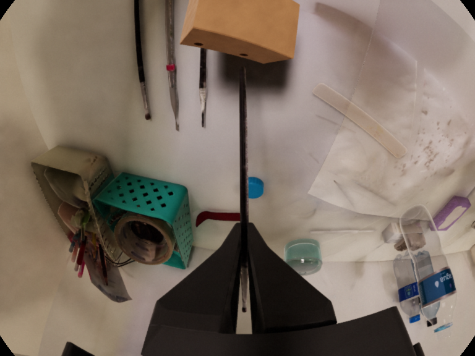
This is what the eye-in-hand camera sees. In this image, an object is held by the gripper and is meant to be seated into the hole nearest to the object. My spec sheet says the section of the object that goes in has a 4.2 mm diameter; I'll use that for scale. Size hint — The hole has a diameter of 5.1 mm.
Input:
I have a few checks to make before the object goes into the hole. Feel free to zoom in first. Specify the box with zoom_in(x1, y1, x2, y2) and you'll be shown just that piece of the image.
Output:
zoom_in(200, 30, 300, 130)
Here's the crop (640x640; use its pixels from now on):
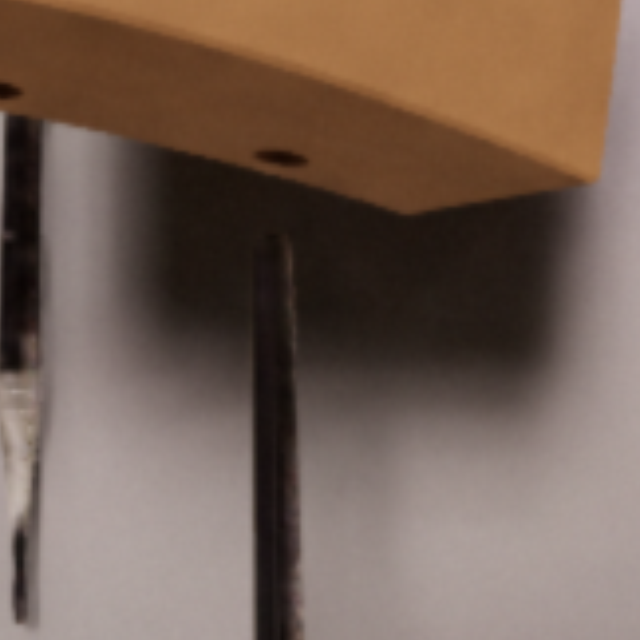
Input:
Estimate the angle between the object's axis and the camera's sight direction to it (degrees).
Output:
63.6
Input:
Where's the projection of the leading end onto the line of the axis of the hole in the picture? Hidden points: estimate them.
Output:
(269, 229)
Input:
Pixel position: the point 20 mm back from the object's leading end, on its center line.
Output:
(275, 427)
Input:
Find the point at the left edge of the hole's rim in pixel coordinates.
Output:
(252, 154)
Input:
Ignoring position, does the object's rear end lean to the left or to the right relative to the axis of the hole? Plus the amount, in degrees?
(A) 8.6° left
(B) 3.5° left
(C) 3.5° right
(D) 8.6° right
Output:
D
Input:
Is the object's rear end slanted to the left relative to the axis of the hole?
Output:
No
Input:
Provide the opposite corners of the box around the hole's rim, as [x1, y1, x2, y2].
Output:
[253, 149, 307, 166]
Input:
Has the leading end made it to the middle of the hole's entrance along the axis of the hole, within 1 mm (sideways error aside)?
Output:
No
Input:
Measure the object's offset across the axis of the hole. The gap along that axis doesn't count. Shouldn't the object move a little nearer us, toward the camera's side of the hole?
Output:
Yes
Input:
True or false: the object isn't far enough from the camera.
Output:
False
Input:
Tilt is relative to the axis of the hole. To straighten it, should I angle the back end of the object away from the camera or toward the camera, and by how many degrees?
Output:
Away from the camera, 14.2 degrees
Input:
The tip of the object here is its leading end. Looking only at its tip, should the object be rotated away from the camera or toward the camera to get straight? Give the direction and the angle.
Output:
Toward the camera, 14.2°
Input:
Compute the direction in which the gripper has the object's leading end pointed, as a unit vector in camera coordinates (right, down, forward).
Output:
[-0.01, -0.99, -0.10]
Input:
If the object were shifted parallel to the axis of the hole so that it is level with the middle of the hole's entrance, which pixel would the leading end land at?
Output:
(282, 164)
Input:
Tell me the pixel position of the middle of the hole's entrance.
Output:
(280, 158)
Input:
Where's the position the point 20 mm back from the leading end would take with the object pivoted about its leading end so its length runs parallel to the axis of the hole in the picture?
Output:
(240, 434)
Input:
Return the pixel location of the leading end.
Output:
(271, 234)
